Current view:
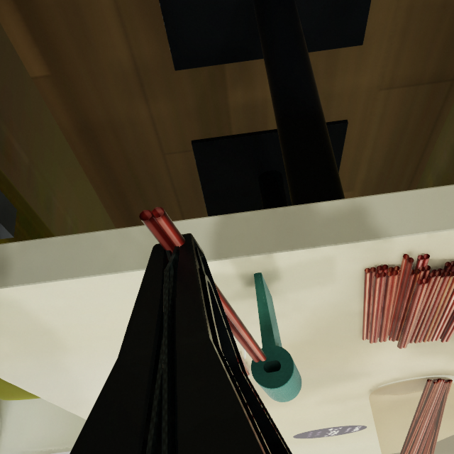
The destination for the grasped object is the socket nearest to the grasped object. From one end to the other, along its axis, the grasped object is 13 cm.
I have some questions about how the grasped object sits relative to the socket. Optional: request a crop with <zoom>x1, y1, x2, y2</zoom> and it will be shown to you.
<zoom>210, 300, 310, 400</zoom>
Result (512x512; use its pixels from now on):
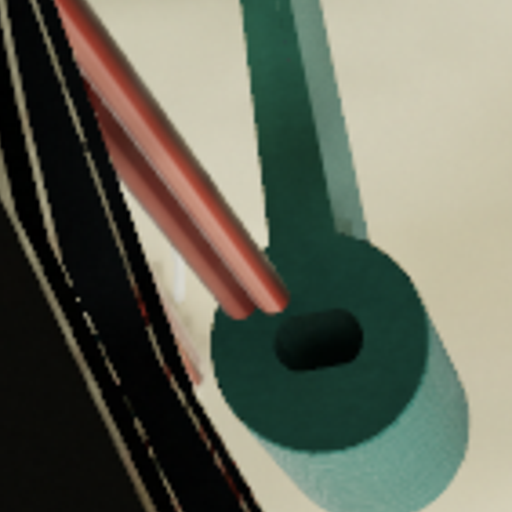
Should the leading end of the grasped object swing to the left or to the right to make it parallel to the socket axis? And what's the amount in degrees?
left, 1 deg
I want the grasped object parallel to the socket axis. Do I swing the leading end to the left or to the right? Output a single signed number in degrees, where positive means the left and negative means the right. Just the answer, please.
1
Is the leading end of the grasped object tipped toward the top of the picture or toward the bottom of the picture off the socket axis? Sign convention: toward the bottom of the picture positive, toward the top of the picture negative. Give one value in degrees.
1
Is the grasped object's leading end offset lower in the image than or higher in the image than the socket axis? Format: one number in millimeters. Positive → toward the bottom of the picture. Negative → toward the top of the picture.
-0.4
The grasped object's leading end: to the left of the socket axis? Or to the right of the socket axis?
left
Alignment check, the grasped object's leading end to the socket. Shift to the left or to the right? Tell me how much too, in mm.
right, 3.2 mm
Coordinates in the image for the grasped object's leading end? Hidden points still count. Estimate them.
(256, 299)
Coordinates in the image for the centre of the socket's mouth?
(318, 340)
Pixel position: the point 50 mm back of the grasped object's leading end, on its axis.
(121, 119)
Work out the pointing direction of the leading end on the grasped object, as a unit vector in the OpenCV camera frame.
[0.24, 0.46, 0.85]
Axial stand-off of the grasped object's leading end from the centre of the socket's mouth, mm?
Unclear from nearly end-on: probably 10 to 36 mm. A side view would help.
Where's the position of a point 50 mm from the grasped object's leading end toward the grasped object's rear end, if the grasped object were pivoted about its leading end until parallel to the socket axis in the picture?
(135, 128)
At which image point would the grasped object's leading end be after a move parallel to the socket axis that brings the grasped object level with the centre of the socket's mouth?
(282, 337)
